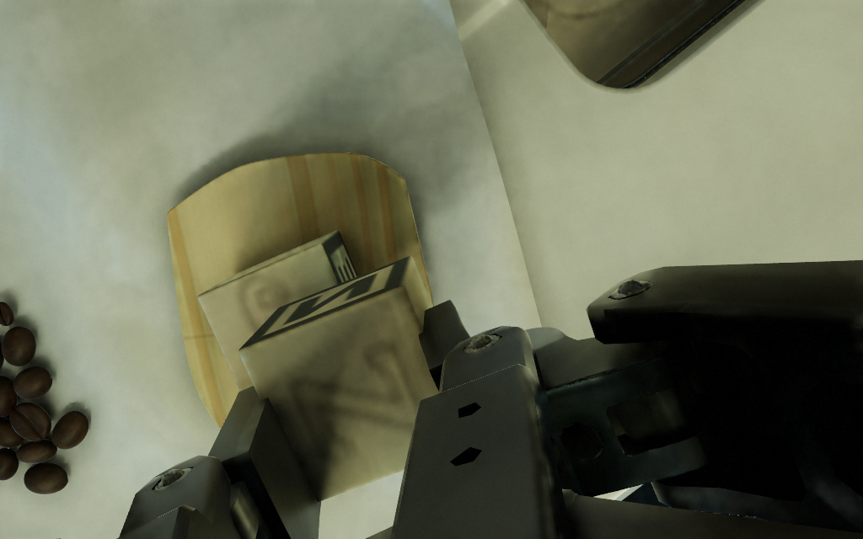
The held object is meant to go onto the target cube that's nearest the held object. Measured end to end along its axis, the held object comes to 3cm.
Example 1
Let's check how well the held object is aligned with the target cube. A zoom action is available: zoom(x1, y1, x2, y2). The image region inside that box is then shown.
zoom(200, 19, 720, 539)
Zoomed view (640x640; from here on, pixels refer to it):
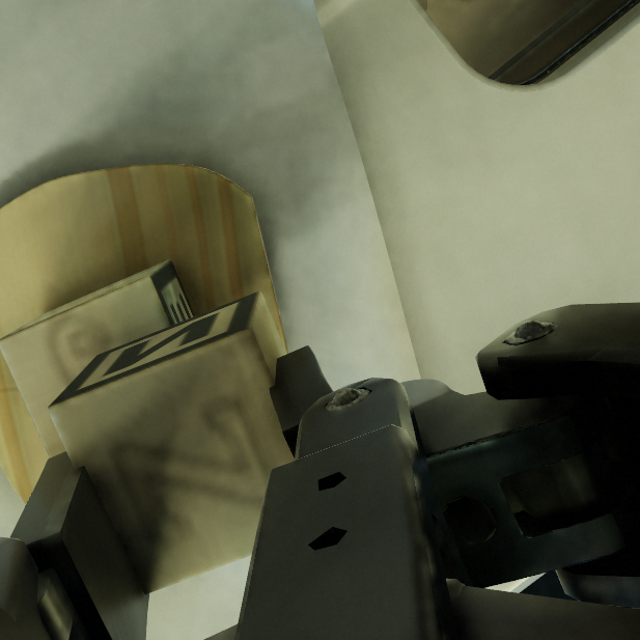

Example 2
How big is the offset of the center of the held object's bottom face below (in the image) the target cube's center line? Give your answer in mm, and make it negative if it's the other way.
1.7

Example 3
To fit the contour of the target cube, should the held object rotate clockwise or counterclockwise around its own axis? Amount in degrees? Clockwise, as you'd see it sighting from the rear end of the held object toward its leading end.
Counterclockwise, 1.3°

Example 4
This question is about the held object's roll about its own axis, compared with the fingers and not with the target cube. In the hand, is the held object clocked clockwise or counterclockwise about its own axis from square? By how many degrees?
Clockwise, 1.4°

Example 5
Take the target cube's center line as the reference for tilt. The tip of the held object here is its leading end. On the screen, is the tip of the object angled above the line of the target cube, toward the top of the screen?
Yes

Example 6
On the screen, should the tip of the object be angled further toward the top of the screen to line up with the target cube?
No

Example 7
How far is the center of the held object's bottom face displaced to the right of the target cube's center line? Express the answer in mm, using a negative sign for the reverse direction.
18.8

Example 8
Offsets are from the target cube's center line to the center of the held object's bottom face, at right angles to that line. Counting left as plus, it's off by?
-18.8 mm

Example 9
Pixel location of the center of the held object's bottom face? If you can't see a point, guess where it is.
(212, 404)

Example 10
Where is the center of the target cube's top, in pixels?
(106, 385)

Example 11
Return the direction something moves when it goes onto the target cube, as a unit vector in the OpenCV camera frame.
[0.00, -0.14, 0.99]

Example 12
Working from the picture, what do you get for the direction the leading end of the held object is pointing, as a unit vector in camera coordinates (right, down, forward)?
[0.00, -0.17, 0.98]

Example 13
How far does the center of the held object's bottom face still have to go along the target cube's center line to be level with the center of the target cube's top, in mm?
6.4 mm

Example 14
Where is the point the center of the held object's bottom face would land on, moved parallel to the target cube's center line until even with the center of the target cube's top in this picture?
(215, 395)
